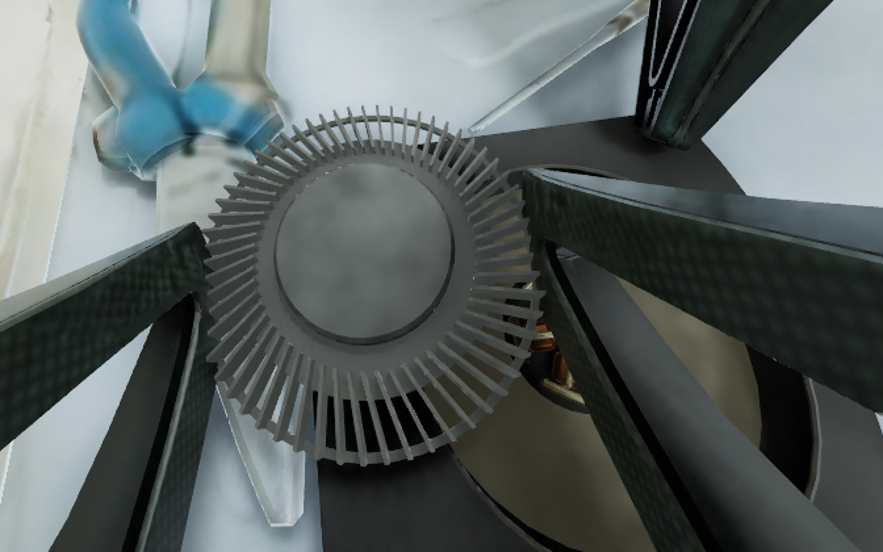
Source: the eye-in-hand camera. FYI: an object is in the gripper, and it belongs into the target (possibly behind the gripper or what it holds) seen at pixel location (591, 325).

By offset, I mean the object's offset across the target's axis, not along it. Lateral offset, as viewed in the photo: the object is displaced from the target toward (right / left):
Left

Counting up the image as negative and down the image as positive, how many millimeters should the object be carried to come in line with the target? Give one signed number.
+12 mm

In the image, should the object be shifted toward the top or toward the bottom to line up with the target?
Toward the bottom
